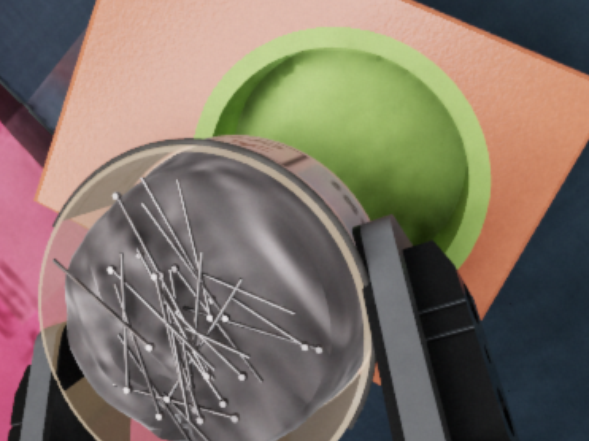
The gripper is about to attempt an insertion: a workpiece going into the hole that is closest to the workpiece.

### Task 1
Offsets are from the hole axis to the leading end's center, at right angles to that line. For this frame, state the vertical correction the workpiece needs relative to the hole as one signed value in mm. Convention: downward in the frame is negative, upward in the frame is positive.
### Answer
+14 mm
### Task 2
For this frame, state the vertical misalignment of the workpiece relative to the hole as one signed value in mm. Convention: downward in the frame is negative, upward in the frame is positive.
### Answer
-14 mm
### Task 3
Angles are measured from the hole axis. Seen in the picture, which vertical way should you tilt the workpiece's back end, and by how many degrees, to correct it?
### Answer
Down, 7°
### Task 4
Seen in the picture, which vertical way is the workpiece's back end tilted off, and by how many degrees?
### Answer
Up, 7°
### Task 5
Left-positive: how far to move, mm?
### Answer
-13 mm
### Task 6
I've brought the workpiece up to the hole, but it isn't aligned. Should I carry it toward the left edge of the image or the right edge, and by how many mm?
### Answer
The right edge, 13 mm
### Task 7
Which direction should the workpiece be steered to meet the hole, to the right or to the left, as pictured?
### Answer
It should be steered to the right.
